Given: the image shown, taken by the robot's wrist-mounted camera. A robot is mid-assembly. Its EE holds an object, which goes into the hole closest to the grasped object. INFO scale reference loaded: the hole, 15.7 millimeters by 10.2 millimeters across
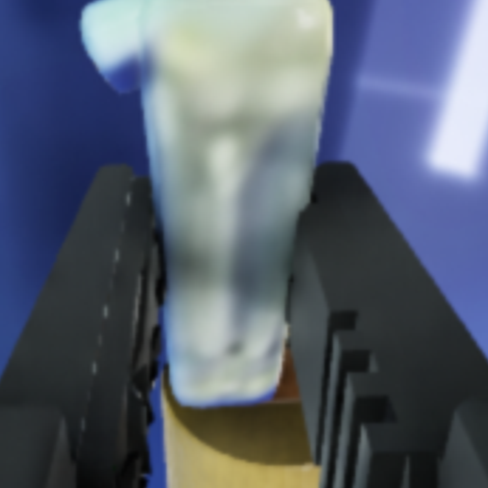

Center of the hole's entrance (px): [273, 373]
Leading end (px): [223, 383]
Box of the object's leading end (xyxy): [177, 355, 272, 413]
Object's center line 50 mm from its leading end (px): [227, 100]
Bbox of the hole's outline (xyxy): [218, 347, 334, 402]
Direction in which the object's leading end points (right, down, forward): [0.01, 0.69, 0.72]
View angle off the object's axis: 27°
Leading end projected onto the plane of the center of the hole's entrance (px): [223, 389]

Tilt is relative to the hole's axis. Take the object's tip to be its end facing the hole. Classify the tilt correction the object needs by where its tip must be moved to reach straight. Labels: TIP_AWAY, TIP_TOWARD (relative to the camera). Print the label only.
TIP_TOWARD

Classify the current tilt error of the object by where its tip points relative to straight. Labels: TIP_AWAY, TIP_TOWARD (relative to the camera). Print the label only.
TIP_AWAY

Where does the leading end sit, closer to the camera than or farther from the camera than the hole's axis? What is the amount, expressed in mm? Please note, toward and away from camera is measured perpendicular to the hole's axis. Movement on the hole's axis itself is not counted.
Closer, 3.6 mm

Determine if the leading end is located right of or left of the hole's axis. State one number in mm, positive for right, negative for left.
-7.2

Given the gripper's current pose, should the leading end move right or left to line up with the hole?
Right

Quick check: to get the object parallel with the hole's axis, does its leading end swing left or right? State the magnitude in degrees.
Right, 1°

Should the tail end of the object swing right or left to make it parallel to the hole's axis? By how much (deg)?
Left, 1°

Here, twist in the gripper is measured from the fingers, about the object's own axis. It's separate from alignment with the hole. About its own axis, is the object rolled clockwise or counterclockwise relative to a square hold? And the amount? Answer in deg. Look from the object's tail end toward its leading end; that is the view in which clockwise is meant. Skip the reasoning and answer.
Counterclockwise, 2°
